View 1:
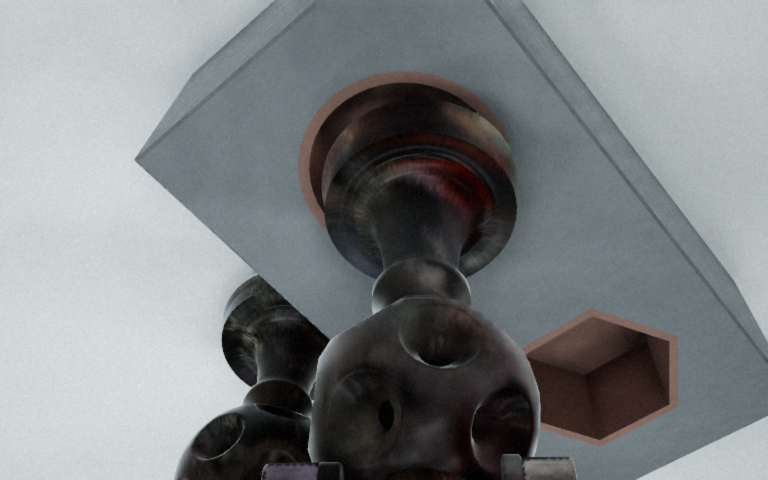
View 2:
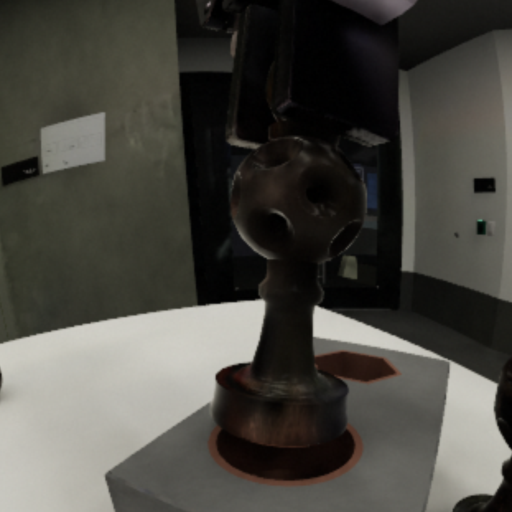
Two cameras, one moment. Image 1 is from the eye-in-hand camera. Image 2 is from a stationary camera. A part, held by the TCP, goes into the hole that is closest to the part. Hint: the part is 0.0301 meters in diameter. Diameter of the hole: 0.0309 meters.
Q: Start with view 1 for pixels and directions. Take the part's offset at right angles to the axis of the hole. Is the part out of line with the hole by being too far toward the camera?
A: Yes
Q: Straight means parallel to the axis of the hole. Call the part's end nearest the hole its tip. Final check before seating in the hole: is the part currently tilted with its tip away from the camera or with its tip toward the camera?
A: It is tilted with its tip 6.0° toward the camera.
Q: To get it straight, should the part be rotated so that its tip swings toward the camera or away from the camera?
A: Away from the camera
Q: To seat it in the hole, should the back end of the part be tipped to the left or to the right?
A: left
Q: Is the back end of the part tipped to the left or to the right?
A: right
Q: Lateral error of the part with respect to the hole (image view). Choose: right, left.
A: Right
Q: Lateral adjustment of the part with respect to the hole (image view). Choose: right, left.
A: Left
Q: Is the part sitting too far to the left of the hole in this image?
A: No
